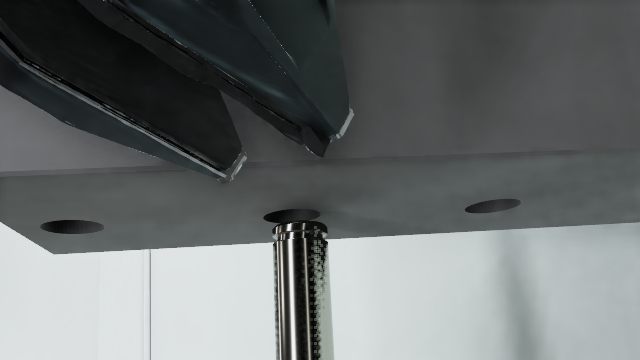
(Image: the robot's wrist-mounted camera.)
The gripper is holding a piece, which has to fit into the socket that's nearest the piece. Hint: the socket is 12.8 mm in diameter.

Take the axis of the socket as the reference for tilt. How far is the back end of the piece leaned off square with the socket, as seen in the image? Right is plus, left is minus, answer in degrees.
-2°
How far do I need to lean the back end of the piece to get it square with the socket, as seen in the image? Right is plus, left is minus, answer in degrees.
2°
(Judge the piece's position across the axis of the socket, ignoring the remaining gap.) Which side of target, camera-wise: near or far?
Near.
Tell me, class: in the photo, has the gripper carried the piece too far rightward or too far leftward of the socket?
It has carried it too far rightward.
